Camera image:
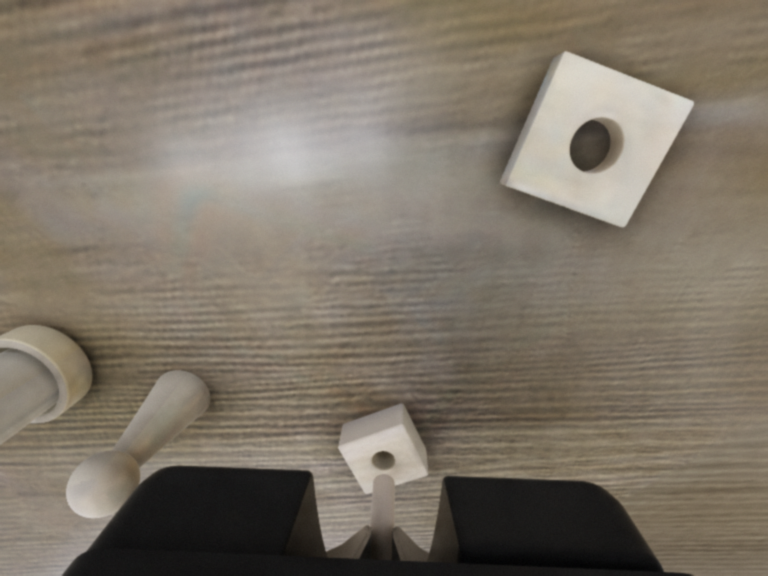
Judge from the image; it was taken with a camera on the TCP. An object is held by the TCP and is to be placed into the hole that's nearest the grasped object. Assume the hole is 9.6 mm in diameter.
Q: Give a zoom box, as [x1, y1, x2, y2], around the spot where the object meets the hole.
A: [300, 410, 450, 560]
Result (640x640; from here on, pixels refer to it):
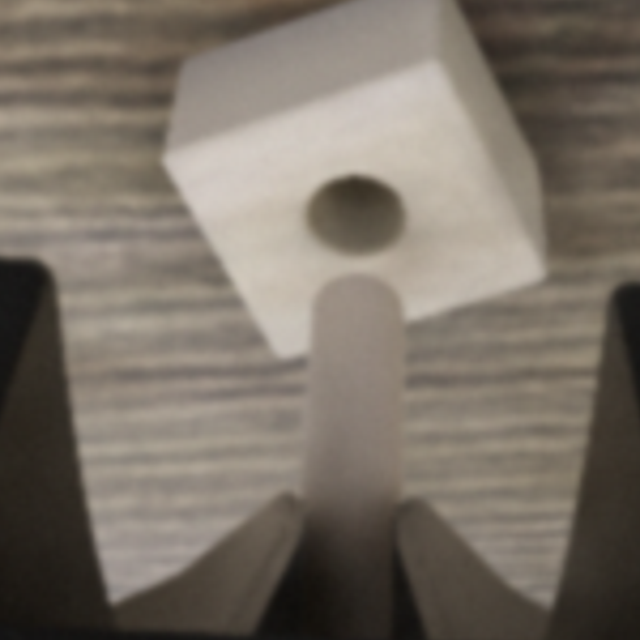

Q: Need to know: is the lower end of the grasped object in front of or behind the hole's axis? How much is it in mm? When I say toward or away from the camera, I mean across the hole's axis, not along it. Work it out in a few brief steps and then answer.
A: Leading end at (358, 306), hole at (356, 218)
Gap along the axis ≈ 8.0 mm
Pushed straight in, it lands at (361, 242)
Its miss has a component of 23.7 px away from the viewer
Scale that way ≈ 7.96 px/mm
Offset = 23.7 / 7.96 = 3.0 mm
Final answer: 3.0 mm behind
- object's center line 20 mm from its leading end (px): (349, 497)
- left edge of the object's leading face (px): (312, 303)
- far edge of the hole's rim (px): (354, 257)
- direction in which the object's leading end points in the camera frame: [0.04, -0.35, 0.94]
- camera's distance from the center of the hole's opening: 18.3 cm
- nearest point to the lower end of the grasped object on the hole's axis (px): (353, 281)
